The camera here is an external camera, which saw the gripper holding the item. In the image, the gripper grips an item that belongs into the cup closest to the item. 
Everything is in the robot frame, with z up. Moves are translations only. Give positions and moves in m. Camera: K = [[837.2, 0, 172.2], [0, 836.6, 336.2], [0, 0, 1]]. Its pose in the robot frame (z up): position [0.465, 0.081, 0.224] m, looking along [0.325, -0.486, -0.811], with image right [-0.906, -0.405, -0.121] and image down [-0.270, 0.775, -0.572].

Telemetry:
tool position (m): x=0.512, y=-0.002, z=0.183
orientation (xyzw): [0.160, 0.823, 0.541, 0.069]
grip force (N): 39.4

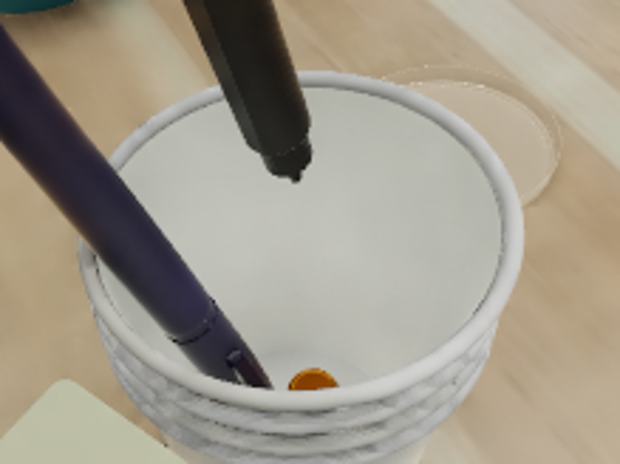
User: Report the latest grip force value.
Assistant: 39.4 N
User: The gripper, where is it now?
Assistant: x=0.512, y=-0.002, z=0.183
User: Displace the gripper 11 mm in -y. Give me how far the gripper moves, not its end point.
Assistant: x=0.000, y=-0.011, z=0.000
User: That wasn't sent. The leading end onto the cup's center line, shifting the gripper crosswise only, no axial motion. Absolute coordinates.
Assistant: x=0.511, y=0.002, z=0.183
